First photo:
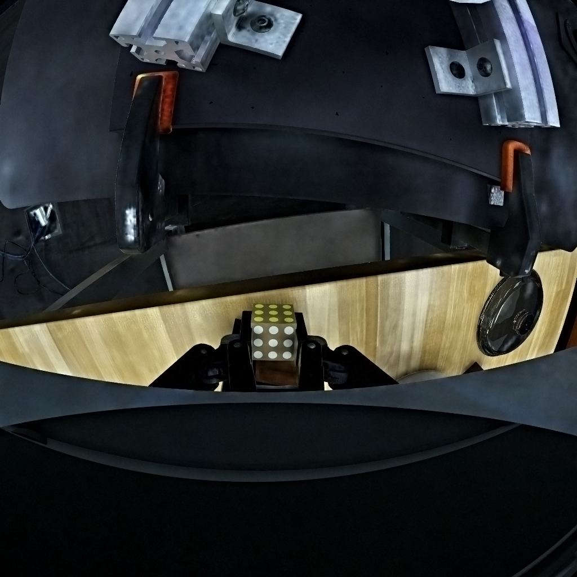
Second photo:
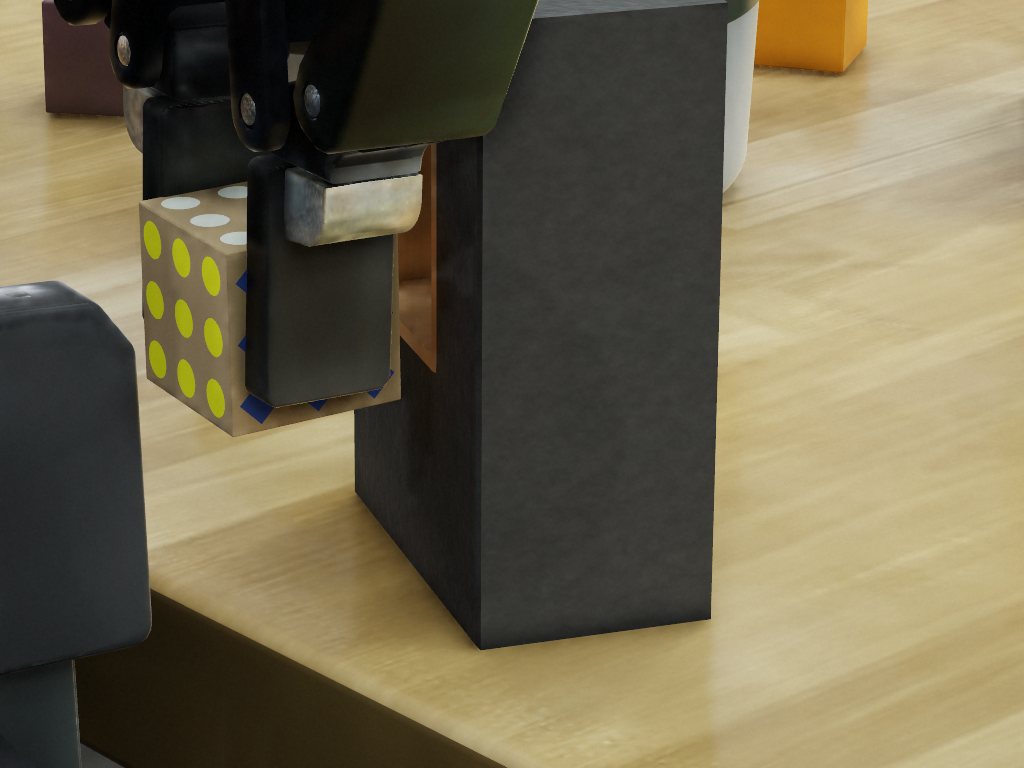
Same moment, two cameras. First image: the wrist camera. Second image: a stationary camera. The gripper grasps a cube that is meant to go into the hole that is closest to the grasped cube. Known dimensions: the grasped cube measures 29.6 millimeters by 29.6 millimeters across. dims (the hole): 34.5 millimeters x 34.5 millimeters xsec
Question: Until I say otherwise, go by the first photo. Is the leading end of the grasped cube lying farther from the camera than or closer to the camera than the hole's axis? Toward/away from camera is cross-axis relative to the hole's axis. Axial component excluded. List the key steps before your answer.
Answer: The first photo: leading end at (271, 348), hole at (282, 367)
The second photo: leading end at (354, 283), hole at (398, 216)
Let g be the gap along the axis, d the offset away from the first photo's camera, and s the offset to the right in the first photo
s ≈ -11.7 mm
In the first photo it looks 10.5 mm out along the axis: 0.8 g + 0.6 d + 0.02 s = 10.5
In the second photo it looks 9.6 mm across the axis (down is positive): 0.85 d - 0.53 s = 9.6
Solving: g = 10.4 mm, d = 4.0 mm
Final answer: farther
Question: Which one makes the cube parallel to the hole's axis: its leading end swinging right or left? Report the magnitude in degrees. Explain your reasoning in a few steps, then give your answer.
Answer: Leading end at (271, 348)
20 mm back along its center line: (272, 325)
If it were straight, that would be at (279, 326)
The difference has a component of 6.3 px left
At about 1.44 px/mm, that's 6.3 / 1.44 = 4.4 mm
Its rear end leans asin(4.4 / 20) = 13° that way, so its leading end points right
Final answer: left, 13 degrees
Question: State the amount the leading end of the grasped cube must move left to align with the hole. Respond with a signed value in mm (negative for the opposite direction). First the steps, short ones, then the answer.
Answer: Leading end at (271, 348), hole at (282, 367)
Gap along the axis ≈ 10.5 mm
Pushed straight in, it lands at (268, 359)
Its miss has a component of 15.8 px left
Scale that way ≈ 1.35 px/mm
Offset = 15.8 / 1.35 = 11.7 mm
Final answer: -11.7
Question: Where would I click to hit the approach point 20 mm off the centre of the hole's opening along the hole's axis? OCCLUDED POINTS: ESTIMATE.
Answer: (290, 346)
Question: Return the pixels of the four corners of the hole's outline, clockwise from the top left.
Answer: (259, 349), (302, 358), (307, 387), (259, 379)
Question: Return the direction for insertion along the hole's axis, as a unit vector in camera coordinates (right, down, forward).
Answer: [-0.28, 0.89, 0.36]
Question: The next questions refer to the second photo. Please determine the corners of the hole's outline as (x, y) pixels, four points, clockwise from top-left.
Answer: (366, 82), (431, 142), (431, 354), (367, 285)
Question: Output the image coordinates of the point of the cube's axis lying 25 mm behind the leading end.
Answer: (210, 313)
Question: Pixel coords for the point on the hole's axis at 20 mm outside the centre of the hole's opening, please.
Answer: (276, 228)
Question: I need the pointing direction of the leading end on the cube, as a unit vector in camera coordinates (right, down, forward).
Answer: [0.85, -0.20, 0.49]
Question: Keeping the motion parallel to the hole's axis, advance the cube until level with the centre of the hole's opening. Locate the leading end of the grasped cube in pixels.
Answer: (418, 276)
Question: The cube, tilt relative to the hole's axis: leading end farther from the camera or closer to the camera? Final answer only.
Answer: farther
